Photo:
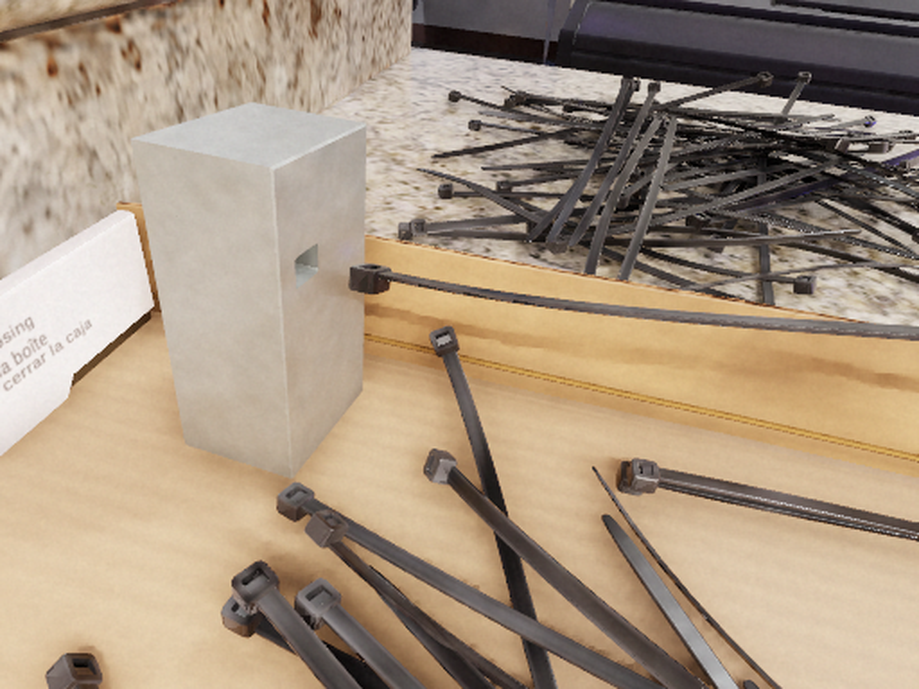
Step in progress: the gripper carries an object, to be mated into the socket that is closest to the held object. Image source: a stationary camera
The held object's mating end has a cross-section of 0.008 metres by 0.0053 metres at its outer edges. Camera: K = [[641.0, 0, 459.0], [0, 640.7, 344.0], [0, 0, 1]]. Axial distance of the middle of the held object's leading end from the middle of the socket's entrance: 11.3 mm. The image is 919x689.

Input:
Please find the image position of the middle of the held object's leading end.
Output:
[354, 275]
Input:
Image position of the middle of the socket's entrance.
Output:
[307, 265]
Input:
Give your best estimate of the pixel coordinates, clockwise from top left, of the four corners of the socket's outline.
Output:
[294, 259], [317, 242], [318, 271], [296, 289]
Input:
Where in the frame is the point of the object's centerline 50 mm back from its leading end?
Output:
[585, 305]
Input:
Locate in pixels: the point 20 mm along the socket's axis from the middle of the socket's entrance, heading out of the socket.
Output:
[390, 285]
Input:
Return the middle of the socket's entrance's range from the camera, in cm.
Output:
14.6 cm
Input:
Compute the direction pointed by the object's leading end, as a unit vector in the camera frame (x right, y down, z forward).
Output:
[-0.94, -0.15, 0.29]
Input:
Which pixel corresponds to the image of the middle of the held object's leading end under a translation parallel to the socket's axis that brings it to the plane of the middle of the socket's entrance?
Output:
[307, 264]
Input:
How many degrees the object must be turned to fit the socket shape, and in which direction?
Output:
13.7° counterclockwise
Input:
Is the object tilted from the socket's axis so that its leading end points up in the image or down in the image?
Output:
down
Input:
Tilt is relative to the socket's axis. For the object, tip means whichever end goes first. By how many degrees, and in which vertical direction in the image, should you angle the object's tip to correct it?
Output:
5.4° up
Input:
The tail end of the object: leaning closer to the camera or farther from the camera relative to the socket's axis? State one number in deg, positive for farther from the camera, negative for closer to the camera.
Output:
-4.2
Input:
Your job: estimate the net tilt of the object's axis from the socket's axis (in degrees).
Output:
6.9°
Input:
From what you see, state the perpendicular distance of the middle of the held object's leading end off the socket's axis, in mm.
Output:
0 mm
